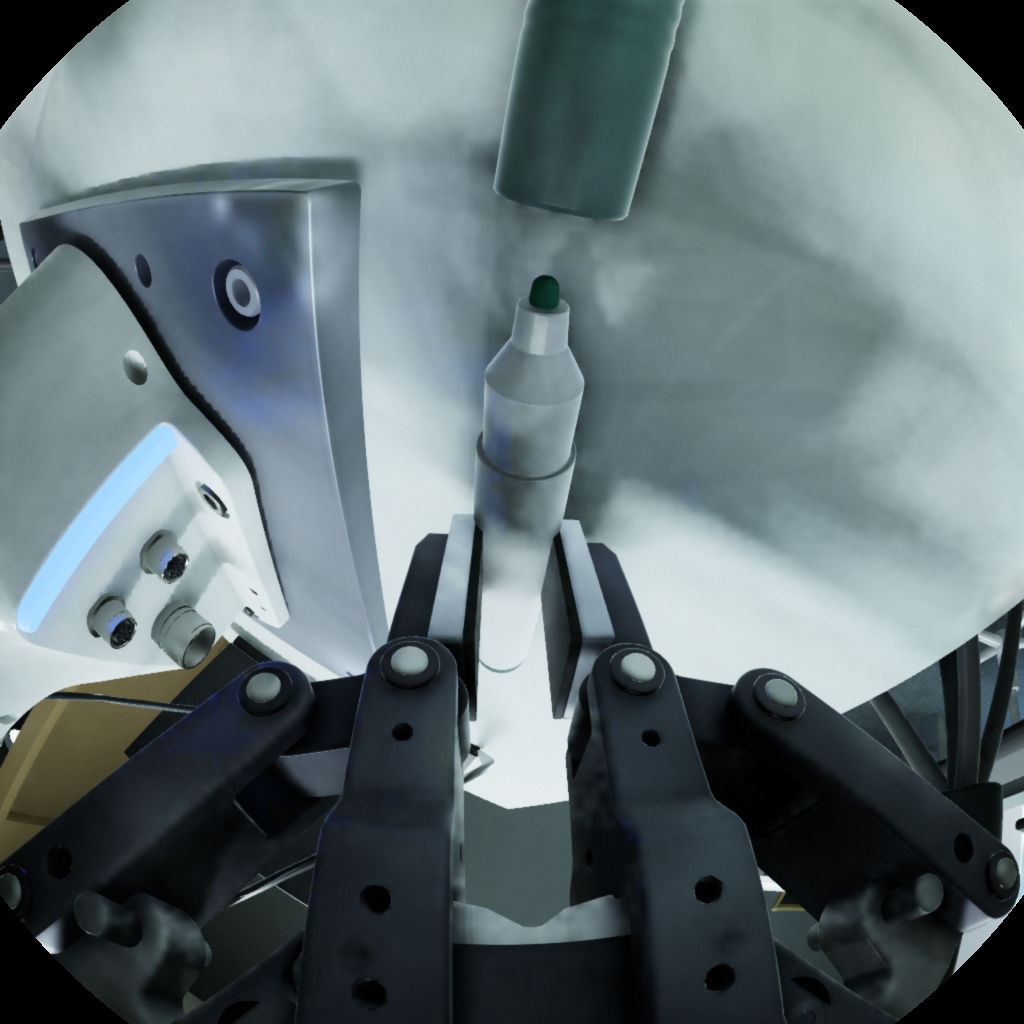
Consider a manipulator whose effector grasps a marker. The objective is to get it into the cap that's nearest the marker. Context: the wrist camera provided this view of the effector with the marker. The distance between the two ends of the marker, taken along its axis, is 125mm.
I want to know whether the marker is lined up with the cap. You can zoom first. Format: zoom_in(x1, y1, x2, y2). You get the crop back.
zoom_in(300, 140, 660, 500)
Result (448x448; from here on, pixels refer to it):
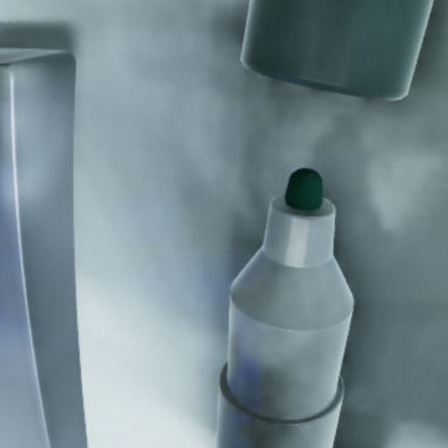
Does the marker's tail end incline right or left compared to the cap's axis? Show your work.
Leading end at (307, 169)
30 mm back along its center line: (281, 379)
If it were straight, that would be at (263, 377)
The difference has a component of 18.6 px right
At about 7.31 px/mm, that's 18.6 / 7.31 = 2.5 mm
Its tail end leans asin(2.5 / 30) = 5° that way, so its leading end points left
Final answer: Right
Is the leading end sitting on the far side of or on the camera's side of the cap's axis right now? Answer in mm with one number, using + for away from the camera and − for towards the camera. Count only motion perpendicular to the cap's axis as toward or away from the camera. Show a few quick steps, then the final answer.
Leading end at (307, 169), cap at (324, 76)
Gap along the axis ≈ 10.0 mm
Pushed straight in, it lands at (326, 81)
Its miss has a component of 4.2 px towards the camera
Scale that way ≈ 1.53 px/mm
Offset = 4.2 / 1.53 = 2.7 mm
Final answer: -2.7
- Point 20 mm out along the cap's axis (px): (289, 238)
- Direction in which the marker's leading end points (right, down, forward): [0.07, -0.63, -0.77]
